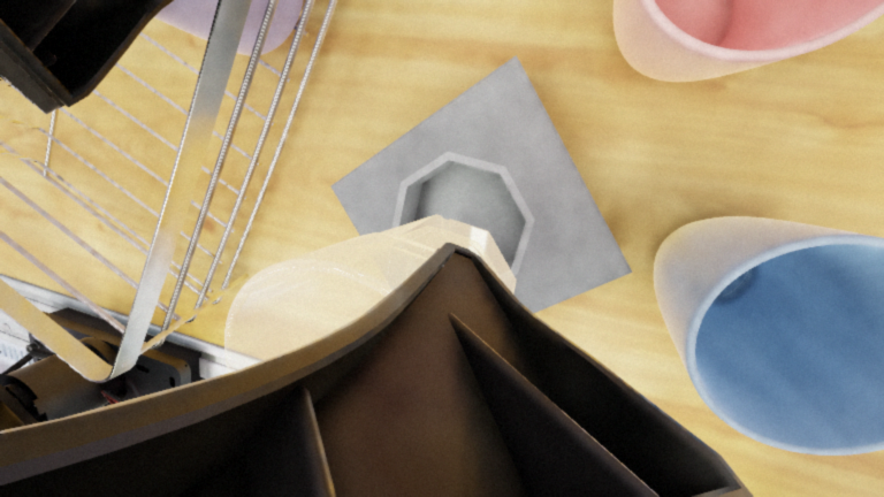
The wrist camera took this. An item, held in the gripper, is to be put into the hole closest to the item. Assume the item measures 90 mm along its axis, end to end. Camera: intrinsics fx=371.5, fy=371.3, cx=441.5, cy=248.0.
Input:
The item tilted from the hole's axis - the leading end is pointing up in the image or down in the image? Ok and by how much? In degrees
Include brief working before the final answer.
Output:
Leading end at [448, 280]
10 mm back along its center line: [441, 288]
If it were straight, that would be at [442, 287]
The difference has a component of 1.3 px down in the image
At about 2.01 px/mm, that's 1.3 / 2.01 = 0.6 mm
Its back end leans asin(0.6 / 10) = 3° that way, so its leading end points up in the image
Final answer: up, 3°
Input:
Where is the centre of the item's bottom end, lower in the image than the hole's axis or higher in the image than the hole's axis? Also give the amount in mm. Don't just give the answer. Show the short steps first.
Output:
Leading end at [448, 280], hole at [458, 227]
Gap along the axis ≈ 33.7 mm
Pushed straight in, it lands at [463, 261]
Its miss has a component of 33.8 px down in the image
Scale that way ≈ 1.7 px/mm
Offset = 33.8 / 1.7 = 19.9 mm
Final answer: lower, 19.9 mm
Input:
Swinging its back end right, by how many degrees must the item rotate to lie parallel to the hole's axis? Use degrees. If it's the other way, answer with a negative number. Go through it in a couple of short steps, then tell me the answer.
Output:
Leading end at [448, 280]
10 mm back along its center line: [441, 288]
If it were straight, that would be at [442, 287]
The difference has a component of 1.7 px left
At about 2.06 px/mm, that's 1.7 / 2.06 = 0.8 mm
Its back end leans asin(0.8 / 10) = 5° that way, so its leading end points right
Final answer: +5
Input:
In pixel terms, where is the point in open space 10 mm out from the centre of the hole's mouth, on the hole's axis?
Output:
[453, 231]
